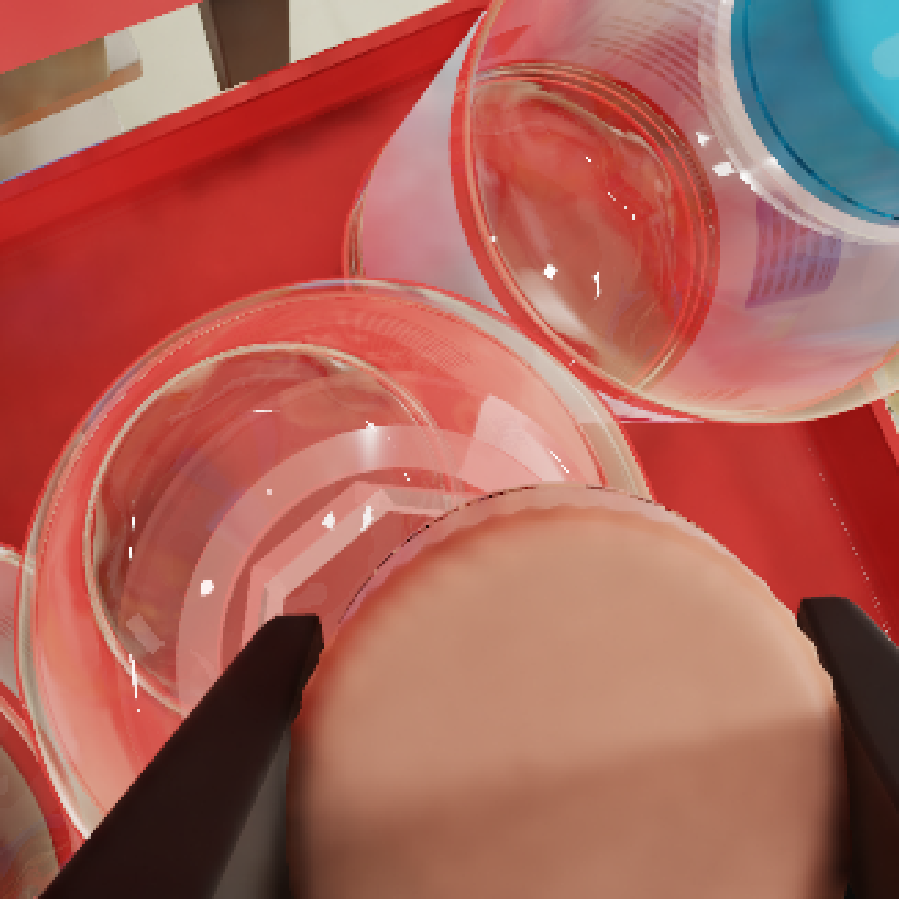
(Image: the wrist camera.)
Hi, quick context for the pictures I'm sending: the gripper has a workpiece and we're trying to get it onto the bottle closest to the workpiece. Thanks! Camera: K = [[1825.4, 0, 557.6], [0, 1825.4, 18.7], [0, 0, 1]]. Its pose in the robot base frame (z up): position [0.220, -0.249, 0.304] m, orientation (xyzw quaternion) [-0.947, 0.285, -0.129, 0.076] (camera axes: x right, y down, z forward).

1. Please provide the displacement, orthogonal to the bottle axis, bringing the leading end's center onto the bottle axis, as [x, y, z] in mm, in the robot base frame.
[-4.2, 6.0, 0.0]
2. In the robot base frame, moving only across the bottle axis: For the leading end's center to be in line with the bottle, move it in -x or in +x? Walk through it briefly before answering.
Move right ≈ -6.9 mm, along [0.82, -0.57, 0.00]
Move down in the image ≈ -2.6 mm, along [-0.57, -0.82, 0.00]
x: -6.9 × 0.82 + -2.6 × -0.57 = -4.2 mm
=> -x
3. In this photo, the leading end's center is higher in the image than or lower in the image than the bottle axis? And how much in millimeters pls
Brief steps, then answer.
Leading end at (559, 735), bottle at (433, 679)
Gap along the axis ≈ 6.3 mm
Pushed straight on, it lands at (539, 719)
Its miss has a component of 42.7 px down in the image
Scale that way ≈ 16.74 px/mm
Offset = 42.7 / 16.74 = 2.6 mm
=> lower, 2.6 mm
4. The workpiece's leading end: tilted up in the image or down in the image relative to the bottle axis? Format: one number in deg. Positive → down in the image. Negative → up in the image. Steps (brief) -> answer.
Leading end at (559, 735)
20 mm back along its center line: (571, 807)
If it were straight, that would be at (641, 798)
The difference has a component of 7.9 px down in the image
At about 21.6 px/mm, that's 7.9 / 21.6 = 0.4 mm
Its rear end leans asin(0.4 / 20) = 1° that way, so its leading end points up in the image
=> -1
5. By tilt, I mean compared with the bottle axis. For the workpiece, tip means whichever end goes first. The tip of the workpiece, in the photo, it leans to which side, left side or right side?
right
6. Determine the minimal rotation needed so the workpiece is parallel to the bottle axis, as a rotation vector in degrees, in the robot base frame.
[5, 9, 0]
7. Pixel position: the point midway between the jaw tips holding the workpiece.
(562, 688)
